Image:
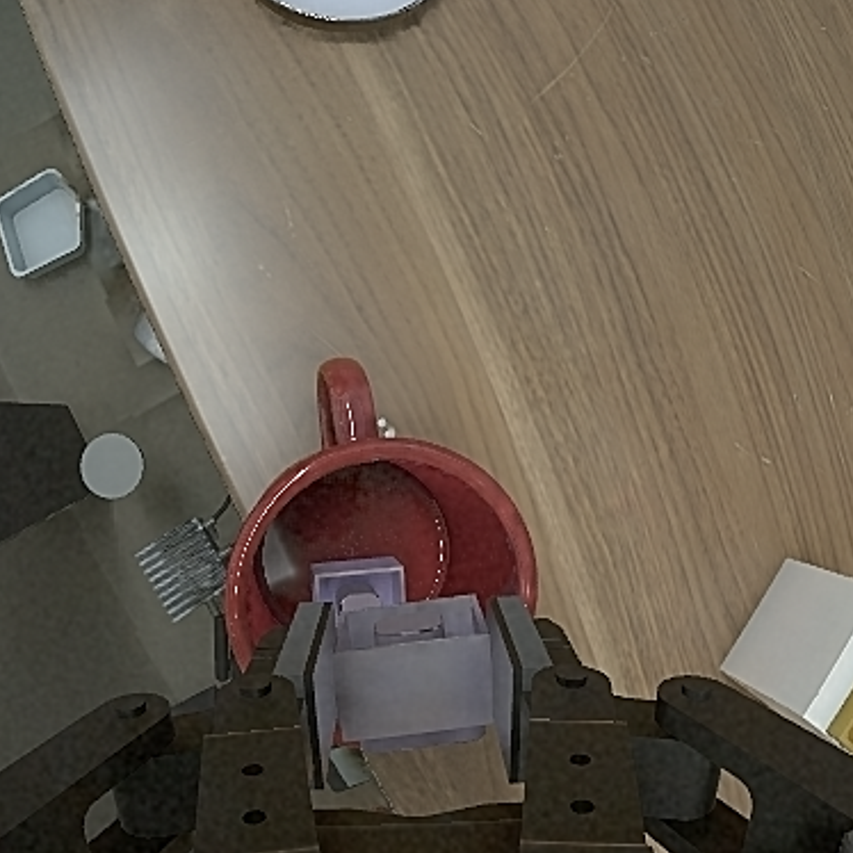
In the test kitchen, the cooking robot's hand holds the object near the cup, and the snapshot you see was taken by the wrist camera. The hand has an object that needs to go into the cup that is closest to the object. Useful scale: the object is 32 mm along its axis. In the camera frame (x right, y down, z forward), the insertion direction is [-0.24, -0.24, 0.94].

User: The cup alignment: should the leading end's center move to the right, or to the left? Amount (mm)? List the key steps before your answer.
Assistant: Leading end at (413, 641), cup at (388, 601)
Gap along the axis ≈ 37.6 mm
Pushed straight in, it lands at (384, 602)
Its miss has a component of 3.6 px to the left
Scale that way ≈ 3.45 px/mm
Offset = 3.6 / 3.45 = 1.0 mm
Answer: right, 1.0 mm
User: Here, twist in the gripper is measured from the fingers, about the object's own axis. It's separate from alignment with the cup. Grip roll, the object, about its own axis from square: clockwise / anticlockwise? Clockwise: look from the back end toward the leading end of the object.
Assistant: anticlockwise
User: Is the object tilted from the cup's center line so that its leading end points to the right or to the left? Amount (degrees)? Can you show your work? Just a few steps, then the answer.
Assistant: Leading end at (413, 641)
30 mm back along its center line: (414, 686)
If it were straight, that would be at (445, 684)
The difference has a component of 30.0 px to the left
At about 4.87 px/mm, that's 30.0 / 4.87 = 6.2 mm
Its back end leans asin(6.2 / 30) = 12° that way, so its leading end points to the right
Answer: right, 12 degrees
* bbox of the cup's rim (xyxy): [243, 457, 523, 733]
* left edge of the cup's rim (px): (243, 610)
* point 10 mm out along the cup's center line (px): (395, 610)
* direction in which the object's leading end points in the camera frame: [-0.04, -0.25, 0.97]
